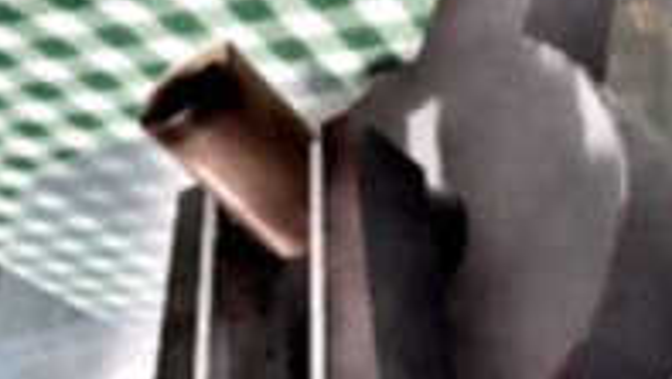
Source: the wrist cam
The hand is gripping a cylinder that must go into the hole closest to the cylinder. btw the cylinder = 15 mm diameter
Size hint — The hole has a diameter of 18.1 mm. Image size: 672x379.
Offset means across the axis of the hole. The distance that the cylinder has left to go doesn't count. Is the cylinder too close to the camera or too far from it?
Too far
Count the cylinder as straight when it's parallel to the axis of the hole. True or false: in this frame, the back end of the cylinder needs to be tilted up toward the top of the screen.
False
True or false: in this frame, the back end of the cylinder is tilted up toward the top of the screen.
True
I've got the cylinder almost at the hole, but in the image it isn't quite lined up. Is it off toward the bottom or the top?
bottom
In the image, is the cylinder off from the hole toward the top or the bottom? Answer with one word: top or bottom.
bottom
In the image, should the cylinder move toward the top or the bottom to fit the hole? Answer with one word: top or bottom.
top
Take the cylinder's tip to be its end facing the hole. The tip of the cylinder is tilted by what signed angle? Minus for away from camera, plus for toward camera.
+7°
